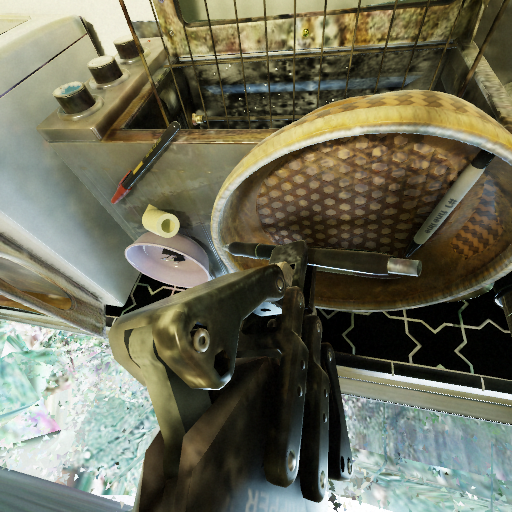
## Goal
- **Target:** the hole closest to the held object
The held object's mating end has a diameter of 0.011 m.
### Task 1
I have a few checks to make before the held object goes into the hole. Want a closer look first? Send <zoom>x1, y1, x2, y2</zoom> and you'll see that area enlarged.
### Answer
<zoom>140, 170, 280, 310</zoom>
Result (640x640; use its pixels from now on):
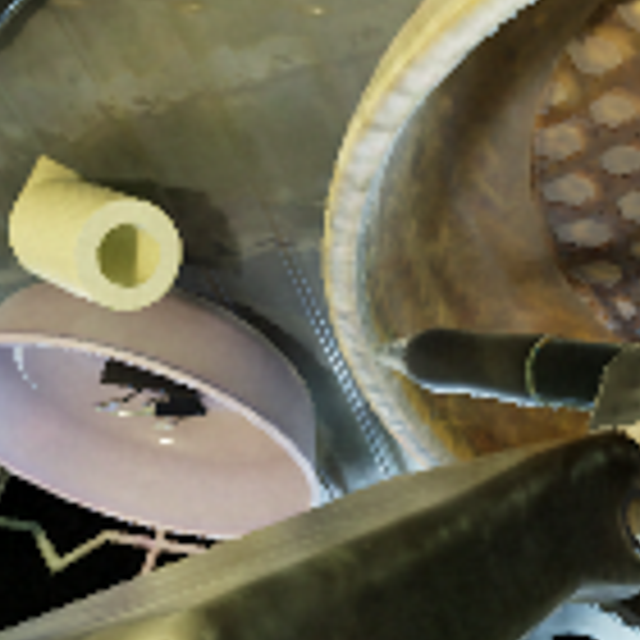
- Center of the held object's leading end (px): (374,351)
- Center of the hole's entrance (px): (129,255)
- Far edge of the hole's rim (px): (157,266)
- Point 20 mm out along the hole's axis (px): (168,270)
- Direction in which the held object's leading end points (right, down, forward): [-0.67, -0.09, 0.74]
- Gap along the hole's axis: 100 mm
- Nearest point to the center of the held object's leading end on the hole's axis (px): (376,350)
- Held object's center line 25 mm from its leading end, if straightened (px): (463,385)
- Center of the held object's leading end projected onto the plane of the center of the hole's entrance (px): (128,256)
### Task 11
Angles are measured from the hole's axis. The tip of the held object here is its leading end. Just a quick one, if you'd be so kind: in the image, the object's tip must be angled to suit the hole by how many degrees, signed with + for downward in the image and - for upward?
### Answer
-9°
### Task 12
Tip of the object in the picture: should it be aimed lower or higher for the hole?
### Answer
higher
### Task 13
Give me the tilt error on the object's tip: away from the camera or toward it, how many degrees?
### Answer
Away from the camera, 6°
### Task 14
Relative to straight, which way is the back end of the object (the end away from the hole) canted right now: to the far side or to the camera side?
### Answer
Camera side
